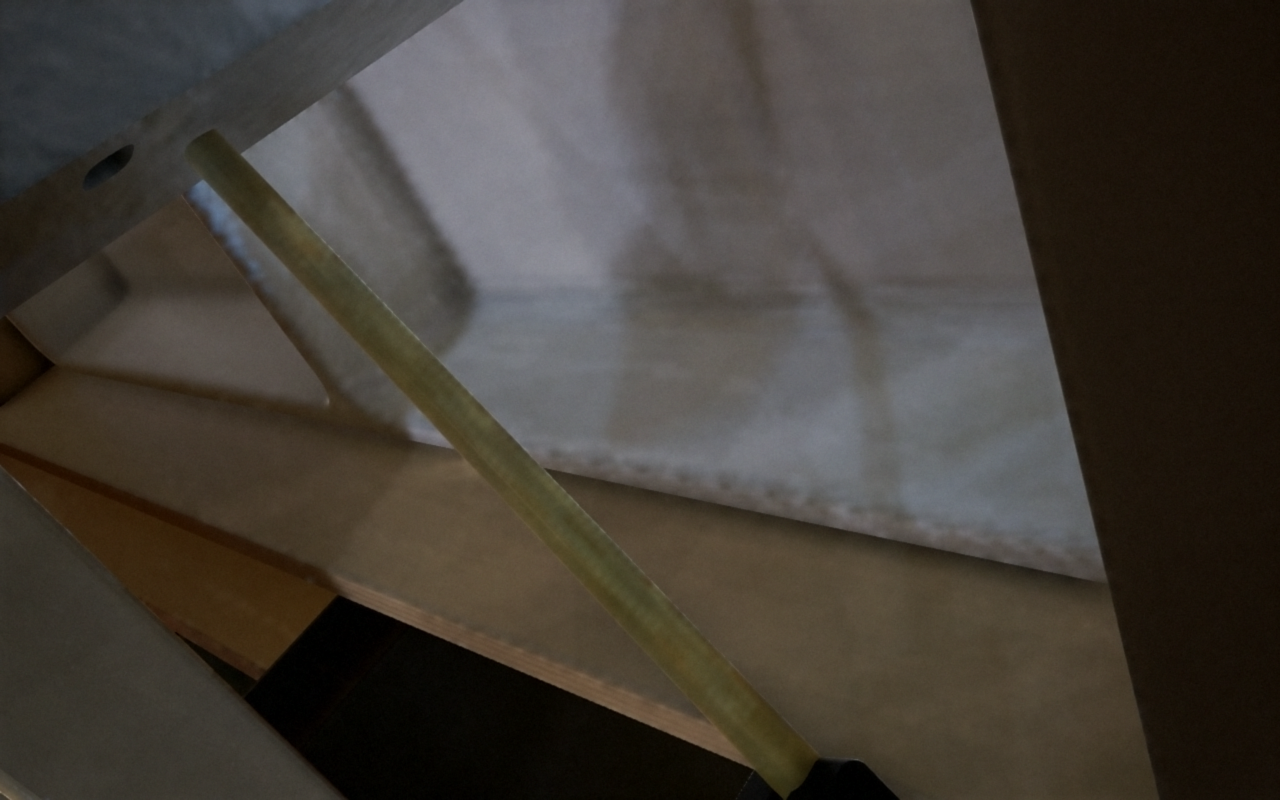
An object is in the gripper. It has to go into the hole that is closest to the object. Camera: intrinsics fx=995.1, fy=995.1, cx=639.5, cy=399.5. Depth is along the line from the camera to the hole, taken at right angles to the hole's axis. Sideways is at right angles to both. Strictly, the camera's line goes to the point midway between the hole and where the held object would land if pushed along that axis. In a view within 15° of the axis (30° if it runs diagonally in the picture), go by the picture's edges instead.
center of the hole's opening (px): [108, 167]
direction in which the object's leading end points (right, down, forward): [-0.67, -0.73, -0.12]
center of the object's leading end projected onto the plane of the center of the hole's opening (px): [188, 131]
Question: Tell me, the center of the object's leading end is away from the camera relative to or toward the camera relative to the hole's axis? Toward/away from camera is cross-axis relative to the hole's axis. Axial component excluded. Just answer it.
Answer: away
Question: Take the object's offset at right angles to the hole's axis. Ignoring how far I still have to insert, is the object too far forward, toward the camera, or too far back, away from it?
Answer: It's too far back.
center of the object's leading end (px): [200, 144]
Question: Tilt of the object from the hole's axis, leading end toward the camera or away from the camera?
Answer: away
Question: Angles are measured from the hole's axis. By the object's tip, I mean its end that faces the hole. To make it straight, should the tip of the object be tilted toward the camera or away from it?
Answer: The tip should be tilted 5° toward the camera.
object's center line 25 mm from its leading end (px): [373, 326]
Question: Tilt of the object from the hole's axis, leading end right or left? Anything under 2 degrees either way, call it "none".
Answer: none
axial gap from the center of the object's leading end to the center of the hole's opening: 1.7 mm
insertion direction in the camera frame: [-0.66, -0.72, -0.21]
